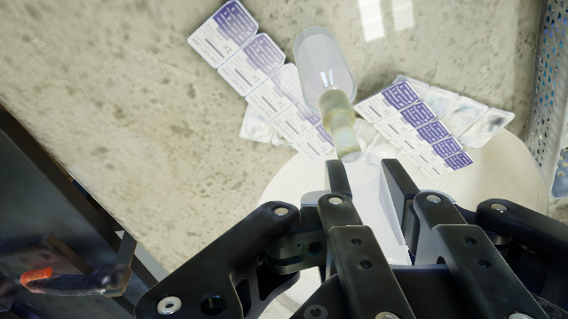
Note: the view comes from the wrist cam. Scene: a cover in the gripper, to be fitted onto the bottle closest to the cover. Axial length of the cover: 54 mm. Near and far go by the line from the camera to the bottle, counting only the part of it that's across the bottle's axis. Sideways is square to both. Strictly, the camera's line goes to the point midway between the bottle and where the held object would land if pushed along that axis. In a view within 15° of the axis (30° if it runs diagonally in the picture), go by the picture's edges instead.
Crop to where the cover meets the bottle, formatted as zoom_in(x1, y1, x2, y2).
zoom_in(300, 100, 430, 230)
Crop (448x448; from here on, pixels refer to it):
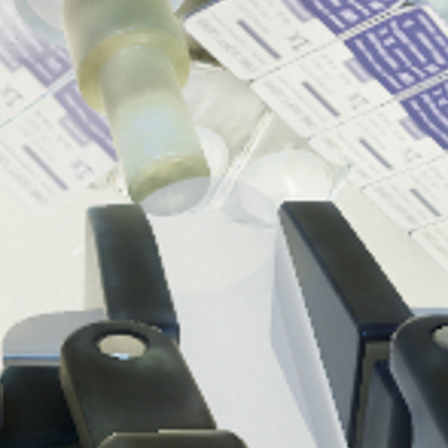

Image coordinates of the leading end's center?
[199, 236]

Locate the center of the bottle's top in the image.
[171, 188]

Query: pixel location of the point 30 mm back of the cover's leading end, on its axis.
[242, 410]

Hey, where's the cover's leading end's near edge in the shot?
[181, 179]

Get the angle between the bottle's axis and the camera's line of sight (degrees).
42 degrees

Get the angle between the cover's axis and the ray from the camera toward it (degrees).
44 degrees

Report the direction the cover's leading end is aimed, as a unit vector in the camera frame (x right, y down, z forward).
[-0.01, -0.65, 0.76]

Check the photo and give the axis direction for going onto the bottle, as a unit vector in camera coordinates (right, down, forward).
[-0.06, -0.64, 0.76]

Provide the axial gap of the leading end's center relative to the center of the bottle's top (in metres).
0.0129 m

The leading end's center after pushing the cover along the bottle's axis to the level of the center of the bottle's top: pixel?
[179, 176]

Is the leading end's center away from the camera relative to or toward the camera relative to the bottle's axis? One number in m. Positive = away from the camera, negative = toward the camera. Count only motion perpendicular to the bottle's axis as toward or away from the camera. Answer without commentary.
-0.0017

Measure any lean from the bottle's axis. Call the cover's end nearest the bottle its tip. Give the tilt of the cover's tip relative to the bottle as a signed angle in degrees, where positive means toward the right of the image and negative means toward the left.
+3°

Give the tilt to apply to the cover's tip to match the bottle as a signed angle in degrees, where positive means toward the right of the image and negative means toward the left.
-3°

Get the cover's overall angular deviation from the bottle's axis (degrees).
3 degrees
